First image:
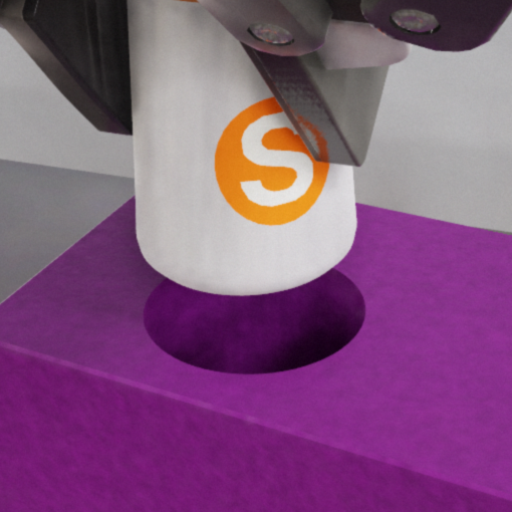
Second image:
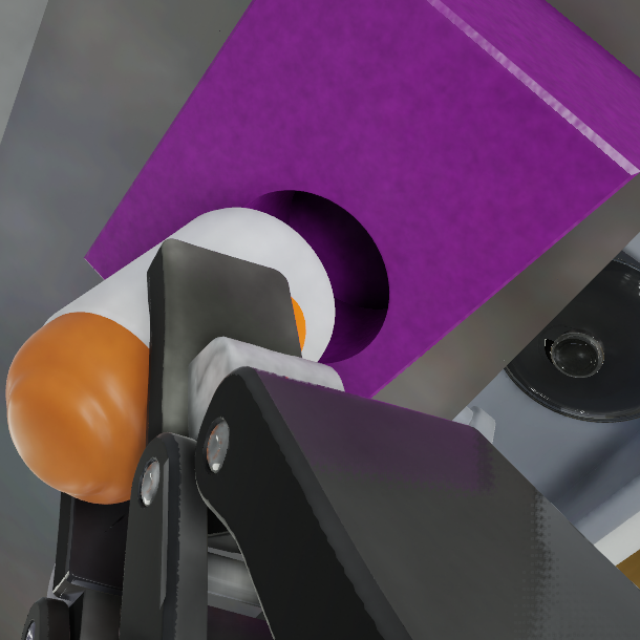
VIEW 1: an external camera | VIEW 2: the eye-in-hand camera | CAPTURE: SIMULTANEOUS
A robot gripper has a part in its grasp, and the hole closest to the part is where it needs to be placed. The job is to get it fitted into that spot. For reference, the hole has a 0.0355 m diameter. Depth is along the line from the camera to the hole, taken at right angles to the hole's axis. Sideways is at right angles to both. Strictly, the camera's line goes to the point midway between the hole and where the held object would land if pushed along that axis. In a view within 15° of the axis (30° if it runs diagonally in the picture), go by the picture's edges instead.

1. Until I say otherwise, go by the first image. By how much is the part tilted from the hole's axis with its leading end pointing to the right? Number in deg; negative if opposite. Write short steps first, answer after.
Leading end at x=247, y=244
30 mm back along its center line: x=237, y=71
If it were straight, that would be at x=239, y=70
The difference has a component of 1.8 px to the left
At about 6.73 px/mm, that's 1.8 / 6.73 = 0.3 mm
Its back end leans asin(0.3 / 30) = 1° that way, so its leading end points to the right
So: 1
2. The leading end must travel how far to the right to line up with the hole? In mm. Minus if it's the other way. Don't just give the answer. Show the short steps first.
Leading end at x=247, y=244, hole at x=253, y=308
Gap along the axis ≈ 9.3 mm
Pushed straight in, it lands at x=249, y=293
Its miss has a component of 4.0 px to the left
Scale that way ≈ 6.19 px/mm
Offset = 4.0 / 6.19 = 0.6 mm
So: 0.6
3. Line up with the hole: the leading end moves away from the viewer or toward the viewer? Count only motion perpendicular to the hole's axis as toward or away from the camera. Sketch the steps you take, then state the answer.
The first image: leading end at x=247, y=244, hole at x=253, y=308
The second image: leading end at x=254, y=290, hole at x=299, y=279
Let g be the gap along the axis, d the offset away from the first image's camera, and s the offset to the right in the first image
s ≈ -0.6 mm
In the first image it looks 10.3 mm out along the axis: 0.84 g + 0.54 d = 10.3
In the second image it looks -3.2 mm across the axis (down is positive): -0.79 d - 0.61 s = -3.2
Solving: g = 9.4 mm, d = 4.5 mm
So: Toward
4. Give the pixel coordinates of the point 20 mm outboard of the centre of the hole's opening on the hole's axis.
x=249, y=198
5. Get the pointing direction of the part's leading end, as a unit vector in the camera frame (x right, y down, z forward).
[0.06, 0.87, 0.50]
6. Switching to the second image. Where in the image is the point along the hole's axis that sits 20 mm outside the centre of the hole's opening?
x=247, y=317
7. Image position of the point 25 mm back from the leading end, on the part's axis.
x=181, y=344
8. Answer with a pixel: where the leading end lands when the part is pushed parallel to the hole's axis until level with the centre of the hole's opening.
x=278, y=274
